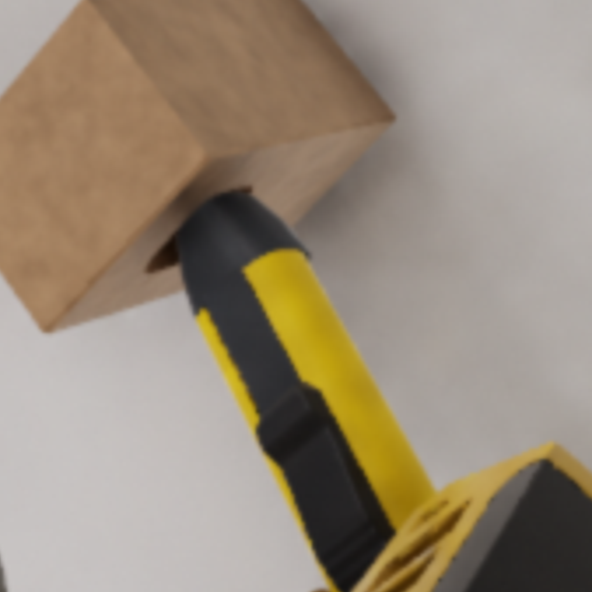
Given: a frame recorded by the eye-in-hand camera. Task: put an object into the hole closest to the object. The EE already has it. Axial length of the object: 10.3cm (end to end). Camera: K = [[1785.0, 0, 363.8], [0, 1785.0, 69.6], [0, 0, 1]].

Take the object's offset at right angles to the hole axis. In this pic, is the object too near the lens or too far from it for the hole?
Too near
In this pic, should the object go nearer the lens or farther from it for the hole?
Farther
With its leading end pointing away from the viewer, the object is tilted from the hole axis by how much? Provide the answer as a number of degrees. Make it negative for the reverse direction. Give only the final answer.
10
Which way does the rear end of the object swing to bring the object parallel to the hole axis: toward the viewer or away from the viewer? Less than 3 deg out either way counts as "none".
away
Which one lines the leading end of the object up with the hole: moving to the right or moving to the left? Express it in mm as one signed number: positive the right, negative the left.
-3
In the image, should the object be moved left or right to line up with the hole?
Left
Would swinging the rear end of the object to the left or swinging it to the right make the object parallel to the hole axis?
right
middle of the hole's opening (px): (198, 230)
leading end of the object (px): (213, 213)
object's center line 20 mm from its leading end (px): (292, 361)
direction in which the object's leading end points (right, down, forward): [-0.46, -0.76, 0.46]
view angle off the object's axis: 65 deg
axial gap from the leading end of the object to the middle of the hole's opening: 2 mm
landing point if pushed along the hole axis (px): (202, 199)
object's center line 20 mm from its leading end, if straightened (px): (319, 353)
